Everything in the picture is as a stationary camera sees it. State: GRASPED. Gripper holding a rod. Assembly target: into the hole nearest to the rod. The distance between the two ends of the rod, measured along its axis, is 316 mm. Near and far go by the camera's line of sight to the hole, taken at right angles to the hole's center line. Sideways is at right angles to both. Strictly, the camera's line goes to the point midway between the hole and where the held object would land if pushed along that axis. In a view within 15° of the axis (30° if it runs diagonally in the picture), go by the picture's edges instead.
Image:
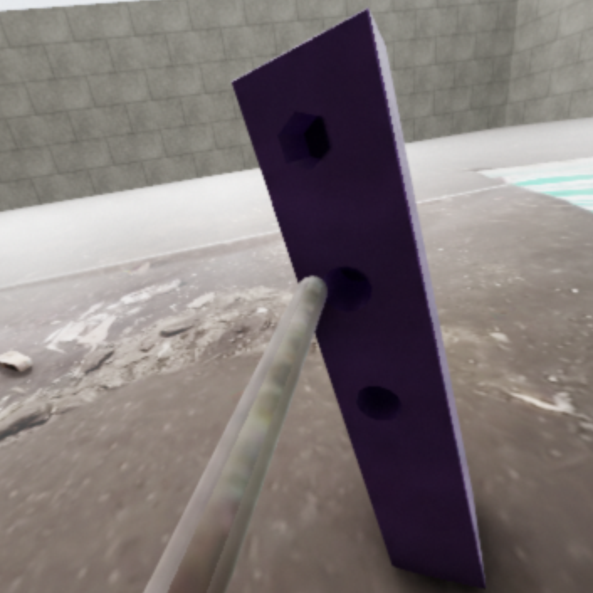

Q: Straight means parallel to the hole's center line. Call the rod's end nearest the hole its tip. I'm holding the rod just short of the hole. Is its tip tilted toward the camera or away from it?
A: Toward the camera.

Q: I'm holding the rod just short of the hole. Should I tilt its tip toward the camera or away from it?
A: Away from the camera.

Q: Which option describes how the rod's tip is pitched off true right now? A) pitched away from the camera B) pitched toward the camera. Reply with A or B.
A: B

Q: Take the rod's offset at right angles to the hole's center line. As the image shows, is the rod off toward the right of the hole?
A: No

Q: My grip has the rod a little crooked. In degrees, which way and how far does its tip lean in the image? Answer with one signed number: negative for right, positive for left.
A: 6°
